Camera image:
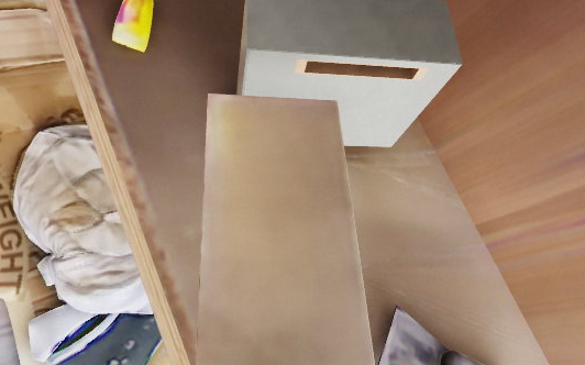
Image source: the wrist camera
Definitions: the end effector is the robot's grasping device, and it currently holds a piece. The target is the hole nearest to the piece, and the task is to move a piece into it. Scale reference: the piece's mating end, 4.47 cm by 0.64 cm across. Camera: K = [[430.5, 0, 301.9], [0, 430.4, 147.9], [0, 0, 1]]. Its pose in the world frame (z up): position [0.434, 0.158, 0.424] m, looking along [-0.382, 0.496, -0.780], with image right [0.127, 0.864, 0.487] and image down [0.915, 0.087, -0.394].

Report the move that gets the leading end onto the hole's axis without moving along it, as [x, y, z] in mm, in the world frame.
[3.0, 37.0, 4.5]
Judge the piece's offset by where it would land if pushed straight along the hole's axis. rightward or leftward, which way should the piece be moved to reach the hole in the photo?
rightward
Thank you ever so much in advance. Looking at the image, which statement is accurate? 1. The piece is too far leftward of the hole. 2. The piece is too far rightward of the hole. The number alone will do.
1
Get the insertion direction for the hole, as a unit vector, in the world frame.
[-1.00, 0.08, 0.00]
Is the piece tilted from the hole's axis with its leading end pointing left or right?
left
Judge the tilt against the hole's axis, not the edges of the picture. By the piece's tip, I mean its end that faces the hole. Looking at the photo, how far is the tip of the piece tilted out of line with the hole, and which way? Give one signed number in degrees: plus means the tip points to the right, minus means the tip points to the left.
-2°
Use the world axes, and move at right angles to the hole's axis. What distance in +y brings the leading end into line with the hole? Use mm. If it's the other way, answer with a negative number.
37
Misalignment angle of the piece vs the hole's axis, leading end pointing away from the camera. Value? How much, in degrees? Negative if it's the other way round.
5
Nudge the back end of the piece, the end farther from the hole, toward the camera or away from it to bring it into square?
Away from it
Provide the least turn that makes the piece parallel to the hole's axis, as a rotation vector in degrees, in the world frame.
[0, 5, 2]
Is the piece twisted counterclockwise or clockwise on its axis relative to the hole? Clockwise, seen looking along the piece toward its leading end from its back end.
clockwise
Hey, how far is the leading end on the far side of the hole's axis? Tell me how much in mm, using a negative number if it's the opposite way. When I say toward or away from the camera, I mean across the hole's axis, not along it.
-17
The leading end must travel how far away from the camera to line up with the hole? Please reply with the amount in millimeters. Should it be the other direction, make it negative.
17
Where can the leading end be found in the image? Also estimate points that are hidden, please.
(274, 100)
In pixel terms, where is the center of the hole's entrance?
(362, 70)
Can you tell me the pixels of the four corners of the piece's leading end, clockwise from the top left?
(208, 89), (338, 100), (333, 110), (207, 101)
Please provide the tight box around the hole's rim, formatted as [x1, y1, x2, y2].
[303, 60, 420, 79]
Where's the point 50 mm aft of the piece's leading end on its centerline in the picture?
(282, 241)
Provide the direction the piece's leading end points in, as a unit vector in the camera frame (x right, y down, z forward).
[-0.08, -0.86, 0.50]
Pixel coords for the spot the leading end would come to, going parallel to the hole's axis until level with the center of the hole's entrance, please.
(272, 52)
